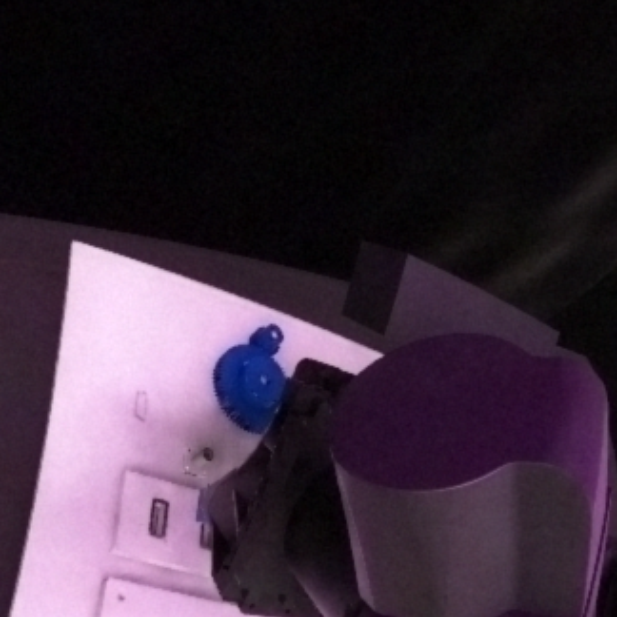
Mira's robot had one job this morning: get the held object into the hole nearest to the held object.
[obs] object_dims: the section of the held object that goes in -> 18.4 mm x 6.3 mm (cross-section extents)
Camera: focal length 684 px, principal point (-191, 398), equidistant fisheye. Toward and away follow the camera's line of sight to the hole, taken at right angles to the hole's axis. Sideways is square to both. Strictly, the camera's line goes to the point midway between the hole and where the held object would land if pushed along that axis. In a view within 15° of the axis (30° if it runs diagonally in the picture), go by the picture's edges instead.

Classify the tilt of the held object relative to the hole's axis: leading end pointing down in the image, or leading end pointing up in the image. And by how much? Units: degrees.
Can't tell exactly from this view: probably between 18 degrees up and 10 degrees down. A closer look or another angle would help.
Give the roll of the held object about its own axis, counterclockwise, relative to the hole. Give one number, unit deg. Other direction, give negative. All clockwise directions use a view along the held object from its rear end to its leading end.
4
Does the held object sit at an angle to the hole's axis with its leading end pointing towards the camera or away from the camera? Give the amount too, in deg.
Unclear from this view: probably between 8 degrees towards and 20 degrees away. I'd look again from closer, or from another side.
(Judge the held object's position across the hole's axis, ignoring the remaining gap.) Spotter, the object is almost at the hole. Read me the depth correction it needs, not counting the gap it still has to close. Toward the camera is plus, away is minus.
+7 mm
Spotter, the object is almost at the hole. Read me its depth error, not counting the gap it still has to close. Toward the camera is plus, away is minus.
-7 mm
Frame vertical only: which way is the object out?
Toward the bottom
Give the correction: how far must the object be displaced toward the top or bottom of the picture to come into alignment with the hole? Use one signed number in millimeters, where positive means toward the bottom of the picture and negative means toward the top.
-6 mm
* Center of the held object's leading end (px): (202, 506)
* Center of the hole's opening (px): (158, 518)
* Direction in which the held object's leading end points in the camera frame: [0.06, 0.18, 0.98]
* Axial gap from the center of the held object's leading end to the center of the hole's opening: 36 mm
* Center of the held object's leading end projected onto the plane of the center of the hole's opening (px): (171, 522)
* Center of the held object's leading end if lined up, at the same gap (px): (188, 501)
